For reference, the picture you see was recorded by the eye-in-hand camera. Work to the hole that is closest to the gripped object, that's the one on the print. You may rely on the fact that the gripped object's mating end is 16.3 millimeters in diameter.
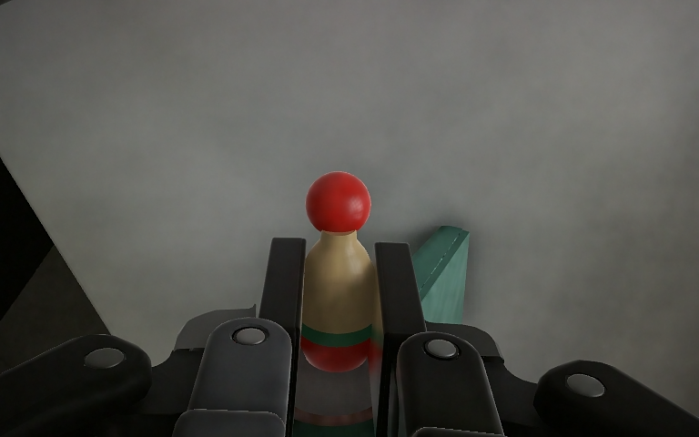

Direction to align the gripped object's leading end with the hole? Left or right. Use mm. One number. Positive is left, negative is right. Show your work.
Leading end at (336, 354), hole at (333, 375)
Gap along the axis ≈ 0.3 mm
Pushed straight in, it lands at (336, 356)
Its miss has a component of 2.5 px right
Scale that way ≈ 5.09 px/mm
Offset = 2.5 / 5.09 = 0.5 mm
Answer: 0.5

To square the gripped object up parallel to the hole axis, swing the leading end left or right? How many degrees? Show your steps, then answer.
Leading end at (336, 354)
30 mm back along its center line: (338, 222)
If it were straight, that would be at (334, 222)
The difference has a component of 4.2 px right
At about 5.51 px/mm, that's 4.2 / 5.51 = 0.8 mm
Its rear end leans asin(0.8 / 30) = 2° that way, so its leading end points left
Answer: right, 2 degrees

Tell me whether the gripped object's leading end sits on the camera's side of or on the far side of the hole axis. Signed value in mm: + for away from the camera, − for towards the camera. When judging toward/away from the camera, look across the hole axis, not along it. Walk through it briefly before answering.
Leading end at (336, 354), hole at (333, 375)
Gap along the axis ≈ 0.3 mm
Pushed straight in, it lands at (336, 356)
Its miss has a component of 19.9 px away from the camera
Scale that way ≈ 3.24 px/mm
Offset = 19.9 / 3.24 = 6.1 mm
Answer: 6.1
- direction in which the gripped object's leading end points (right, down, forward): [-0.03, 0.89, 0.46]
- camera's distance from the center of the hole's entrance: 14.5 cm
